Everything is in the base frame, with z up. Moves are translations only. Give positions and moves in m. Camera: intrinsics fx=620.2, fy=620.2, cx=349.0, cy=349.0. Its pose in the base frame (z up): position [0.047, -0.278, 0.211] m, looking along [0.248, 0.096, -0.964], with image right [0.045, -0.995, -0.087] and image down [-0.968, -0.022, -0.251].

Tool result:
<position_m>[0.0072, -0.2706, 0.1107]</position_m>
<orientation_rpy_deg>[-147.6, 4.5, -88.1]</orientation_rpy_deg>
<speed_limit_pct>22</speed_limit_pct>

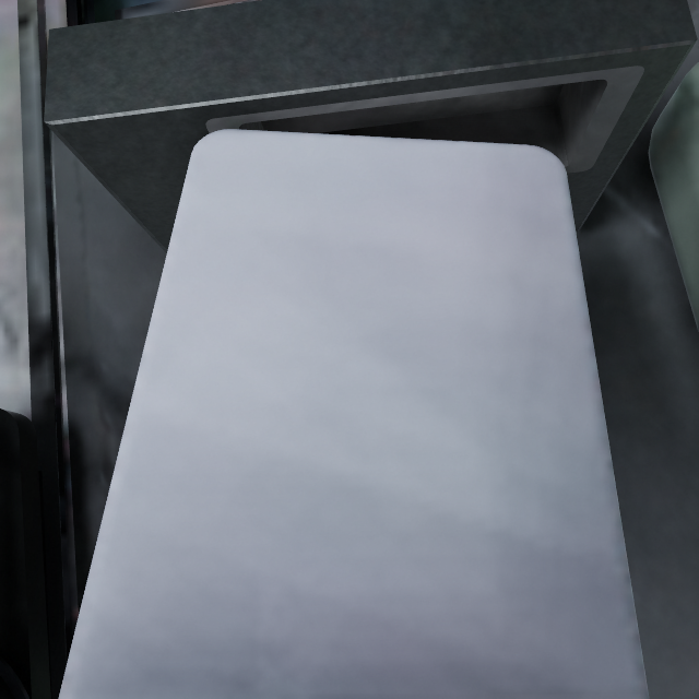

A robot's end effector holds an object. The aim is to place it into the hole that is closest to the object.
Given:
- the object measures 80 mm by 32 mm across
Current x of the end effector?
0.0072 m

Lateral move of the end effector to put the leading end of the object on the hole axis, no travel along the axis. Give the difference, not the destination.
[0.0015, -0.0118, -0.0097]

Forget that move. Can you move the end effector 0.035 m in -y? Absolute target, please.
[0.0072, -0.3056, 0.1107]

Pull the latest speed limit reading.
22%
